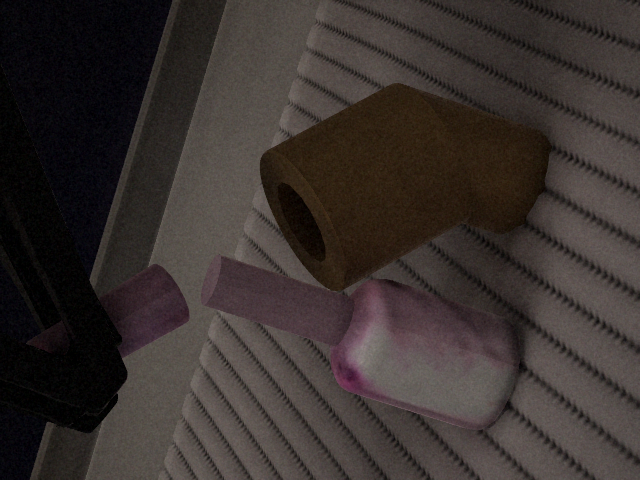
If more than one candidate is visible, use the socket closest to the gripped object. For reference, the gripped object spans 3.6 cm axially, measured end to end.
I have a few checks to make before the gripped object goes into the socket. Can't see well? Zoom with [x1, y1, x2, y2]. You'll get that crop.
[100, 130, 410, 440]
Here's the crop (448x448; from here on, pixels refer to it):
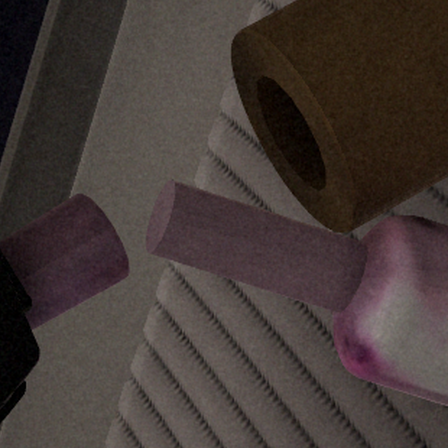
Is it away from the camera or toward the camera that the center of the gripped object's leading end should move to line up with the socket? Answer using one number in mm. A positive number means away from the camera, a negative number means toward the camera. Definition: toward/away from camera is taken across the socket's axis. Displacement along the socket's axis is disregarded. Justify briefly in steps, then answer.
Leading end at [105, 233], socket at [291, 133]
Gap along the axis ≈ 33.7 mm
Pushed straight in, it lands at [284, 136]
Its miss has a component of 7.6 px away from the camera
Scale that way ≈ 1.82 px/mm
Offset = 7.6 / 1.82 = 4.2 mm
=> -4.2
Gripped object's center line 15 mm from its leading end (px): [25, 280]
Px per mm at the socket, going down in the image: 6.2
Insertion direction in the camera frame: [0.84, -0.46, 0.30]
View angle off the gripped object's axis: 75°
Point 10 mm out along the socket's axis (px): [238, 162]
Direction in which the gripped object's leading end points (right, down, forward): [0.82, -0.48, 0.32]
